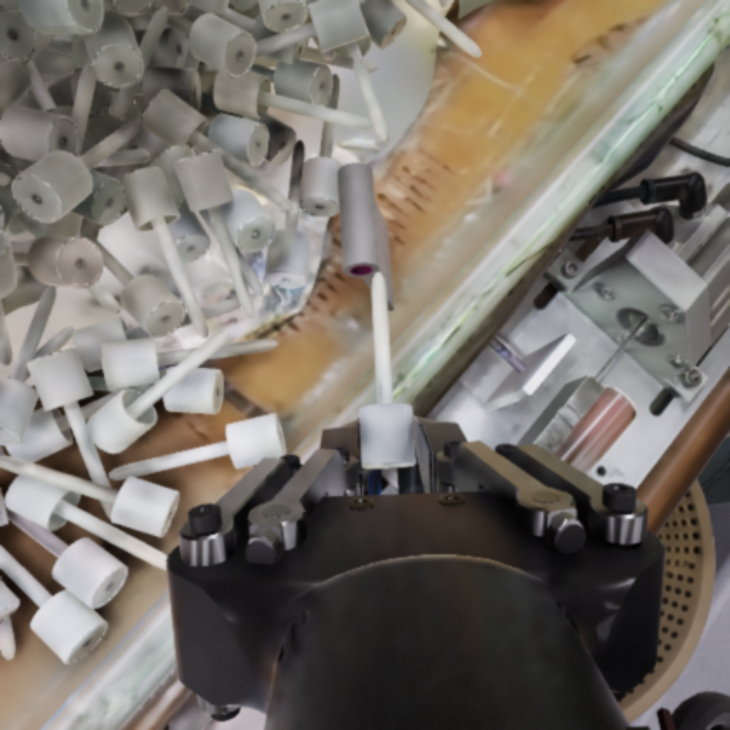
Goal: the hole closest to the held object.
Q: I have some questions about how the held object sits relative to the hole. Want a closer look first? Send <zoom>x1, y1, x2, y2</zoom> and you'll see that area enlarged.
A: <zoom>270, 220, 420, 370</zoom>
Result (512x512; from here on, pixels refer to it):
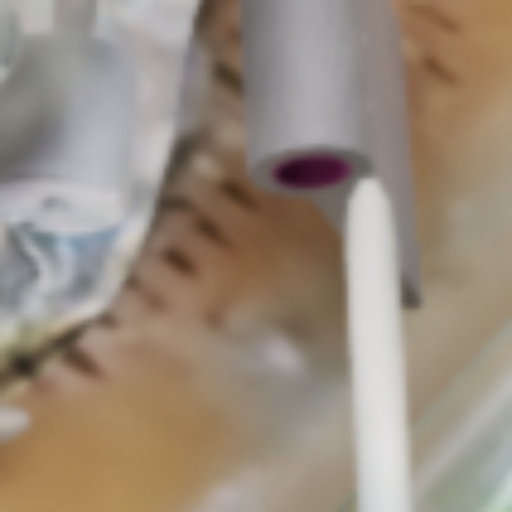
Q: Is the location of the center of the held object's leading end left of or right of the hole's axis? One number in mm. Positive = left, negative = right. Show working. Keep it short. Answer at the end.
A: Leading end at (367, 179), hole at (311, 172)
Gap along the axis ≈ 2.7 mm
Pushed straight in, it lands at (366, 157)
Its miss has a component of 55.5 px right
Scale that way ≈ 8.72 px/mm
Offset = 55.5 / 8.72 = 6.4 mm
Answer: -6.4
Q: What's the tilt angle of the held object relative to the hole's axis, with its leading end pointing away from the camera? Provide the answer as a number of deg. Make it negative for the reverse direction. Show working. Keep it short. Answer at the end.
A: Leading end at (367, 179)
30 mm back along its center line: (381, 433)
If it were straight, that would be at (386, 431)
The difference has a component of 2.1 px away from the camera
At about 2.63 px/mm, that's 2.1 / 2.63 = 0.8 mm
Its rear end leans asin(0.8 / 30) = 2° that way, so its leading end points towards the camera
Answer: -2
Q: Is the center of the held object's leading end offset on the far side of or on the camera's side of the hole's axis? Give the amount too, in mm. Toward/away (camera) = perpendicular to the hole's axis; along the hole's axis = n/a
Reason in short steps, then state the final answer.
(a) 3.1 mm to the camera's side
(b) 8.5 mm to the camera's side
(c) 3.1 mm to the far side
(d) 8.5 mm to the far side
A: Leading end at (367, 179), hole at (311, 172)
Gap along the axis ≈ 2.7 mm
Pushed straight in, it lands at (366, 157)
Its miss has a component of 11.0 px towards the camera
Scale that way ≈ 3.57 px/mm
Offset = 11.0 / 3.57 = 3.1 mm
Answer: a
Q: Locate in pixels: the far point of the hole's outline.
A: (313, 186)
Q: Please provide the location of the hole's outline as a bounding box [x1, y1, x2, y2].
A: [277, 158, 346, 186]
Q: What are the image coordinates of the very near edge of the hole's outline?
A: (310, 158)
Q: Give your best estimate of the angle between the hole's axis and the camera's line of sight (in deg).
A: 66
